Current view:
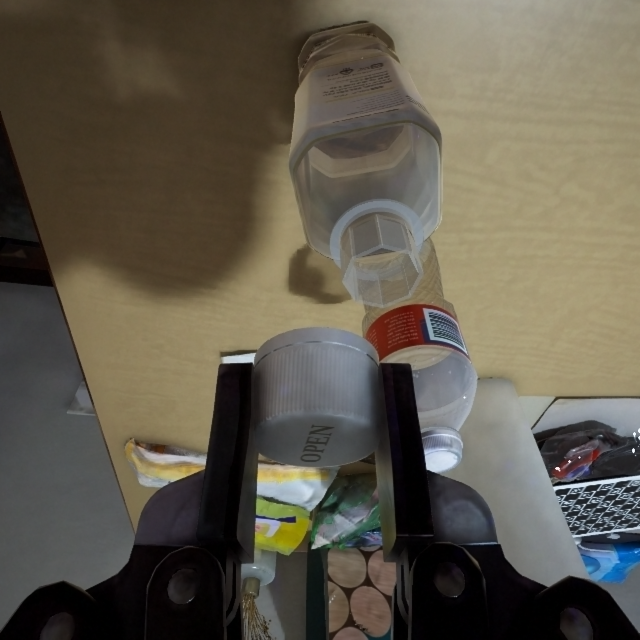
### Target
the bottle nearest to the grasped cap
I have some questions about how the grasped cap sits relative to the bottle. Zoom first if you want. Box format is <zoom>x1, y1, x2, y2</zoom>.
<zoom>130, 140, 500, 510</zoom>
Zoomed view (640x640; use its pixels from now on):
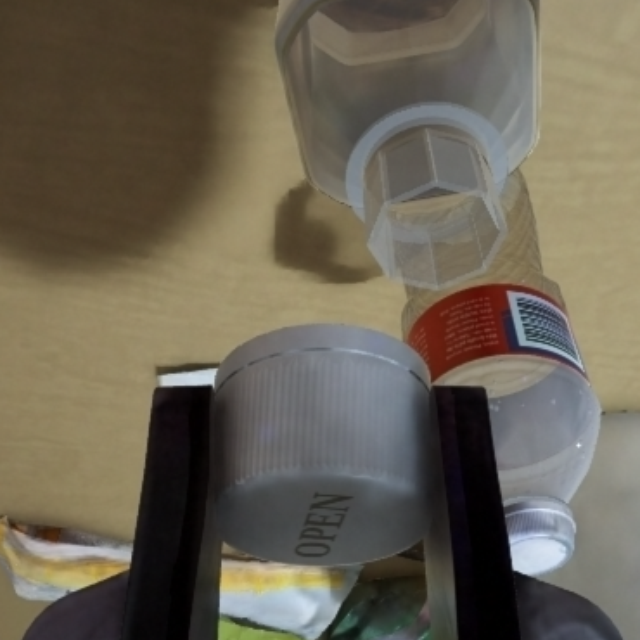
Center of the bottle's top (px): (437, 238)
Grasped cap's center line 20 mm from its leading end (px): (322, 518)
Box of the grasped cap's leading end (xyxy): [214, 323, 429, 439]
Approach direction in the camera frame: [-0.01, -0.68, 0.73]
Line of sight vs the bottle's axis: 39°
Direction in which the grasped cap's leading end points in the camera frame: [0.00, -0.79, 0.61]
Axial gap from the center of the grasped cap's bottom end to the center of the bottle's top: 39.4 mm
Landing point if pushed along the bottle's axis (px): (322, 223)
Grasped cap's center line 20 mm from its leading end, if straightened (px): (323, 506)
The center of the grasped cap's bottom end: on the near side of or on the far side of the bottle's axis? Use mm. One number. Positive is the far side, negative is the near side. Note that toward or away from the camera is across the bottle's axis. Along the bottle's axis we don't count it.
-6.0
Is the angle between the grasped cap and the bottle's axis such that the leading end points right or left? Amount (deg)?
Right, 1°
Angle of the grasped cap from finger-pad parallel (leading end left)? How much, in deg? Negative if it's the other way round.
0
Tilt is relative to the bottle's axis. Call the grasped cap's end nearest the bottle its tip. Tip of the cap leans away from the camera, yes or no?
No
